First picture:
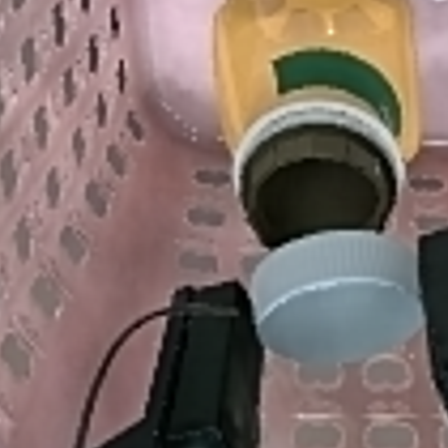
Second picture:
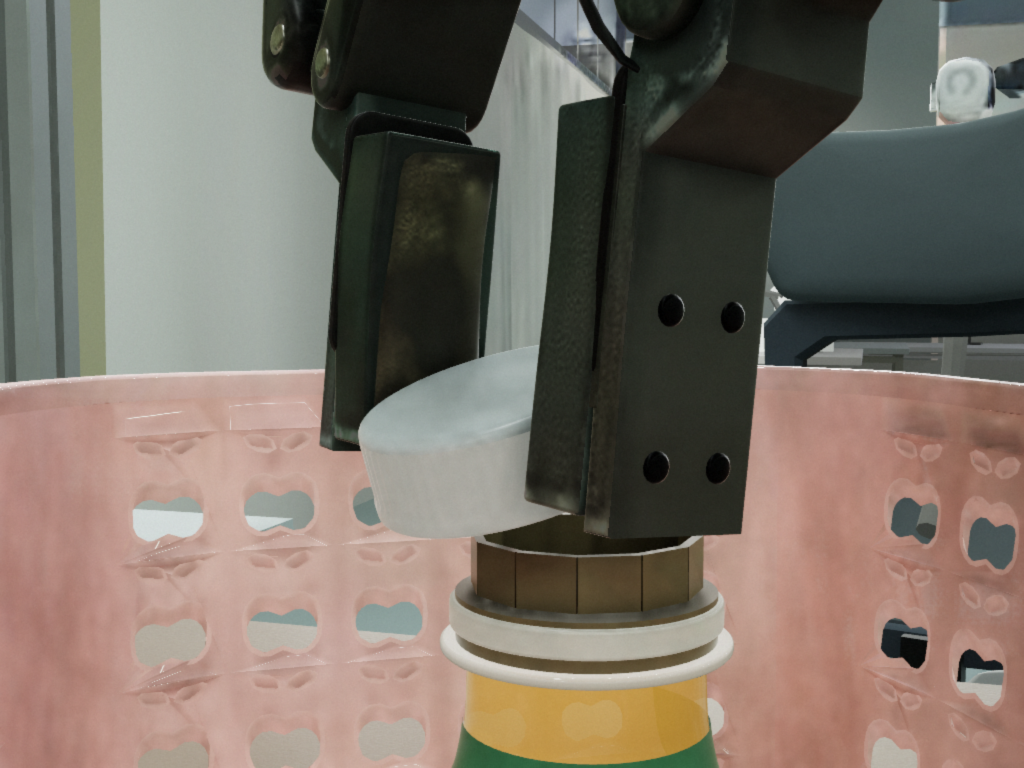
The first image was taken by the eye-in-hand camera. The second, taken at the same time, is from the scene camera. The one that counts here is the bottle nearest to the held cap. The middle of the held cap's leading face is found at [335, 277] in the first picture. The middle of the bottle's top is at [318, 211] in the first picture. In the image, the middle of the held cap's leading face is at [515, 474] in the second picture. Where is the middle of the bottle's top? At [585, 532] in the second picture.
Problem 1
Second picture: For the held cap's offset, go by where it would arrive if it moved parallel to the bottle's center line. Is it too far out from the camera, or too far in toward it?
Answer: Too far in toward the camera, 7.5 mm.

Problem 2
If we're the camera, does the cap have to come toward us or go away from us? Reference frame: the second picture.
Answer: away from us

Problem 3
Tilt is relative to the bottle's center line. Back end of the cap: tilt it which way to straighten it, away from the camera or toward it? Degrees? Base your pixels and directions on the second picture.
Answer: Away from the camera, 11.9°

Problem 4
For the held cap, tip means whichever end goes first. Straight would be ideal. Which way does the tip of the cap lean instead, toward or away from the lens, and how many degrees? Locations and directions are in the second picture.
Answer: Away from the lens, 11.9°

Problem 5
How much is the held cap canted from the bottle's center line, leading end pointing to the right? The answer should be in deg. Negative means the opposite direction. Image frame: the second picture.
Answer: 14.7

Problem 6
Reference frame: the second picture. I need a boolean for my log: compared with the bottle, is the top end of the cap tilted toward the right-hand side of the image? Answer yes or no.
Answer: no
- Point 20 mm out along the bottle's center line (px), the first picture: [317, 268]
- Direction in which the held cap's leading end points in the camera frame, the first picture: [-0.12, -0.78, 0.62]
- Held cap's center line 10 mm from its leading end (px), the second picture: [496, 407]
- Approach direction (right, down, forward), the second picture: [0.00, 1.00, 0.08]
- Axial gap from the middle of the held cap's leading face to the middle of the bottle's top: 9.4 mm
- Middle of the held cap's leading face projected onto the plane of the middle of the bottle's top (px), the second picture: [515, 542]
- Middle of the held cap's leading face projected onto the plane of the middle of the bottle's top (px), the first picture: [334, 251]
